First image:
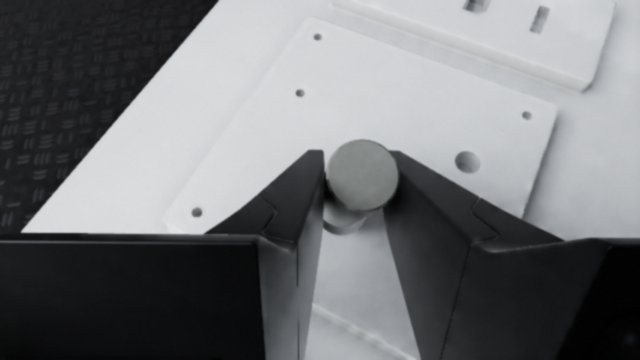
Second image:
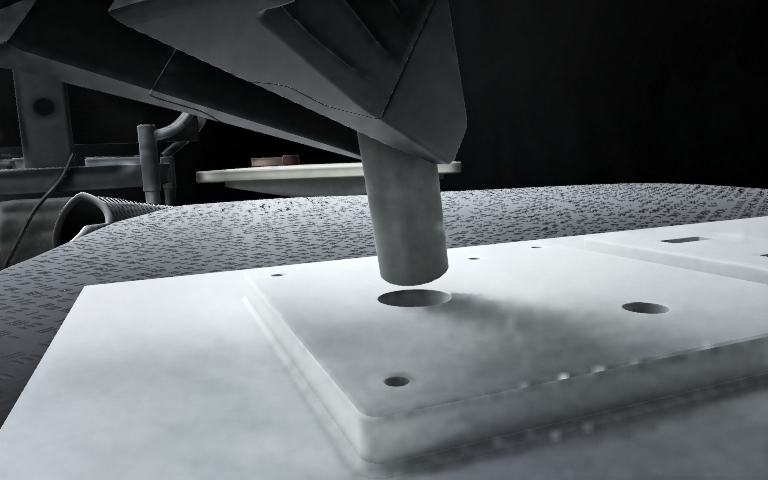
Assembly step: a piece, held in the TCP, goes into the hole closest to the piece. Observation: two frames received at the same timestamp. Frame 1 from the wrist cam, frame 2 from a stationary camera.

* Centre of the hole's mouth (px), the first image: (341, 211)
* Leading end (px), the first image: (341, 203)
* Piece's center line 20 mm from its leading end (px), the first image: (347, 194)
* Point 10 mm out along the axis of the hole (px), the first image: (341, 200)
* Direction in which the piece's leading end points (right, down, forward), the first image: [-0.05, 0.18, 0.98]
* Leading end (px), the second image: (414, 270)
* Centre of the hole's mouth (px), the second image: (414, 297)
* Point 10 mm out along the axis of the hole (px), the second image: (413, 255)
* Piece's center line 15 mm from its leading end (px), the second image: (406, 211)
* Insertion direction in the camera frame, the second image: [0.04, 0.99, 0.14]
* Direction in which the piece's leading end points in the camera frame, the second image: [0.14, 0.91, 0.38]
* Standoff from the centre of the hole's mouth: 6.2 mm
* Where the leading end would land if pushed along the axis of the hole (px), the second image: (415, 296)
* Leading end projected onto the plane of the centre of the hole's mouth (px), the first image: (341, 209)
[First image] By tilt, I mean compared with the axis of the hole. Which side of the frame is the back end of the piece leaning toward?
Right
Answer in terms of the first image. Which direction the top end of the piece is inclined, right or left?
It is inclined to the right.
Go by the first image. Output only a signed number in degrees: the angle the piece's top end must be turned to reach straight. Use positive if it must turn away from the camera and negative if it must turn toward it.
15
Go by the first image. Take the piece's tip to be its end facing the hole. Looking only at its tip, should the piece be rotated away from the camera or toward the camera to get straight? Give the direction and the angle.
Toward the camera, 15°
